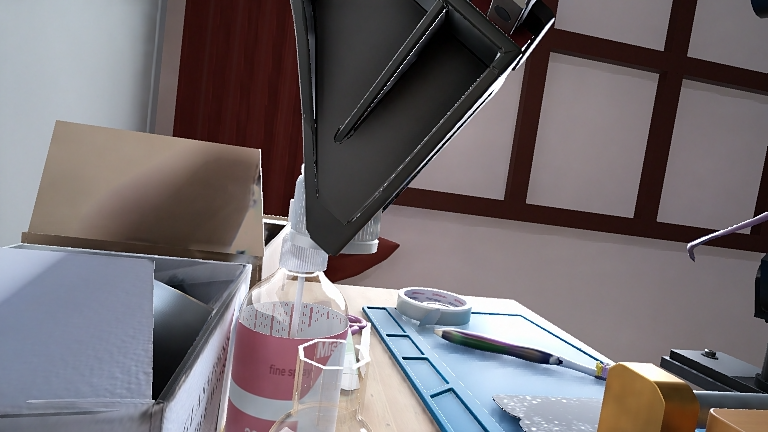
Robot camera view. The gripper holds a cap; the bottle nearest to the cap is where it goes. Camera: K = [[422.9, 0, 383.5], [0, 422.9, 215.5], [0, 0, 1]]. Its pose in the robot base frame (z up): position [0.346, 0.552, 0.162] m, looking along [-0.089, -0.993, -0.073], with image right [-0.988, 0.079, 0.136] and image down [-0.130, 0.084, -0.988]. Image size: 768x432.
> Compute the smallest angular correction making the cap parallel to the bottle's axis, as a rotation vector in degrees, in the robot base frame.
[0, 0, 0]

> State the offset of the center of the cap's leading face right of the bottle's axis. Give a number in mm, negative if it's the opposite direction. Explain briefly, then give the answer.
Lower end at (333, 244), bottle at (333, 352)
Gap along the axis ≈ 38.6 mm
Pushed straight on, it lands at (319, 347)
Its miss has a component of 14.5 px left
Scale that way ≈ 2.75 px/mm
Offset = 14.5 / 2.75 = 5.3 mm
Answer: -5.3

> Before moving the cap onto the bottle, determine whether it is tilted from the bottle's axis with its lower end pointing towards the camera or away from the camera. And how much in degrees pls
0 deg

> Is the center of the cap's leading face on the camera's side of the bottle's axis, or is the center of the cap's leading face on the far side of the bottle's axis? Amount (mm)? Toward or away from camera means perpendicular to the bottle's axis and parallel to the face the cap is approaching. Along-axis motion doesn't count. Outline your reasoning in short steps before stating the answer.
Lower end at (333, 244), bottle at (333, 352)
Gap along the axis ≈ 38.6 mm
Pushed straight on, it lands at (319, 347)
Its miss has a component of 3.9 px away from the camera
Scale that way ≈ 1.1 px/mm
Offset = 3.9 / 1.1 = 3.5 mm
Answer: far side, 3.5 mm

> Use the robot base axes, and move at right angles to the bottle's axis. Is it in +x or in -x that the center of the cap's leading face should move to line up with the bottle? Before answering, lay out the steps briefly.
Move right ≈ 5.3 mm, along [-1.00, 0.00, 0.00]
Move away from the camera ≈ -3.5 mm, along [0.00, -1.00, 0.00]
x: 5.3 × -1.0 + -3.5 × 0.0 = -5.3 mm
Answer: -x

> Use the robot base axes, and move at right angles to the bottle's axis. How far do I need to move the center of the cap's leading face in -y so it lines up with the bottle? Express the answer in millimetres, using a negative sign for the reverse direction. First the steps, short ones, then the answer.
Move right ≈ 5.3 mm, along [-1.00, 0.00, 0.00]
Move away from the camera ≈ -3.5 mm, along [0.00, -1.00, 0.00]
y: 5.3 × 0.0 + -3.5 × -1.0 = 3.5 mm
Answer: -3.5

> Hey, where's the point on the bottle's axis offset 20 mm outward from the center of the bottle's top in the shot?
(340, 299)

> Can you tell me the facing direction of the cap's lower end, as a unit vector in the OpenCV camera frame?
[-0.14, 0.99, 0.07]

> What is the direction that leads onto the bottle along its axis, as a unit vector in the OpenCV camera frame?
[-0.14, 0.99, 0.07]
